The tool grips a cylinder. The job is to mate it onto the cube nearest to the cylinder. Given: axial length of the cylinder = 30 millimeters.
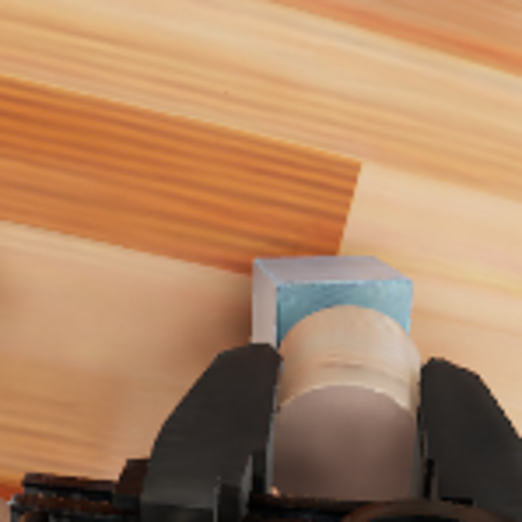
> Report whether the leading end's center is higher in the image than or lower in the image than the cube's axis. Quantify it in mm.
Lower, 0.6 mm

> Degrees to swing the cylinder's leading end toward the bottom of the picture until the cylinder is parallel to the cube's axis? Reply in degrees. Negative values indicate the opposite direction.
11

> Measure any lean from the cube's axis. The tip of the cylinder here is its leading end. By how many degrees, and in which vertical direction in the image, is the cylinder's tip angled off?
11° up
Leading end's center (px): [348, 370]
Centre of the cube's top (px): [343, 352]
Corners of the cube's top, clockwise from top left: [275, 282], [414, 278], [406, 417], [273, 425]
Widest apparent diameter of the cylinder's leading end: 147 px
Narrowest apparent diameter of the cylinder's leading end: 128 px
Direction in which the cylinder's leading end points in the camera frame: [0.08, -0.39, 0.92]
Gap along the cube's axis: 10.3 mm
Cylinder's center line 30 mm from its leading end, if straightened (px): [394, 422]
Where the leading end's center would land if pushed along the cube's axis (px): [334, 356]
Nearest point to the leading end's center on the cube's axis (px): [357, 367]
